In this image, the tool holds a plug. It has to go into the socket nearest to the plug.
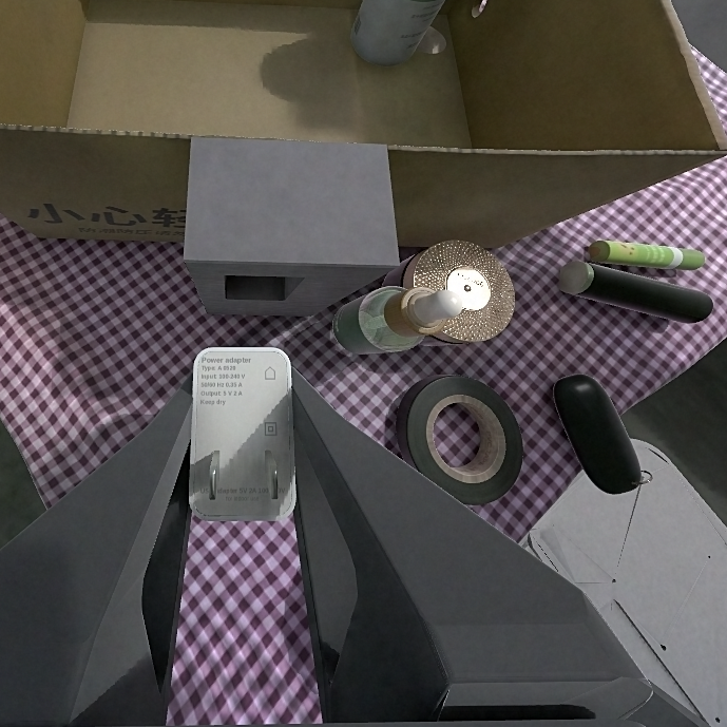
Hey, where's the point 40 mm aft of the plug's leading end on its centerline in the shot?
(241, 488)
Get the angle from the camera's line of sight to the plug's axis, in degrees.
87.4°
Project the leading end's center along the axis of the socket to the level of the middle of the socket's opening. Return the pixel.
(242, 279)
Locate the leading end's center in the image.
(241, 351)
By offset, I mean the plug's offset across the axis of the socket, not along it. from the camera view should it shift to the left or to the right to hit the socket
to the right
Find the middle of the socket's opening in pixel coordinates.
(259, 290)
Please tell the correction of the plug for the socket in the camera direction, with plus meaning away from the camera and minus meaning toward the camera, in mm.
+17.7 mm
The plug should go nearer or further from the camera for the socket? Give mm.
Further, 17.7 mm.
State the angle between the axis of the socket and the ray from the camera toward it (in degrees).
78.2°
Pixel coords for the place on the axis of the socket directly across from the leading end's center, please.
(258, 352)
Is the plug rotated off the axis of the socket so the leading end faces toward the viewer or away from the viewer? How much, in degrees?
Away, 0.7°
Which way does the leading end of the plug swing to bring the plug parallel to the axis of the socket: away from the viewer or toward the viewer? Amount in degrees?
Toward, 0.7°
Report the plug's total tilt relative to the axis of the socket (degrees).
1.3°
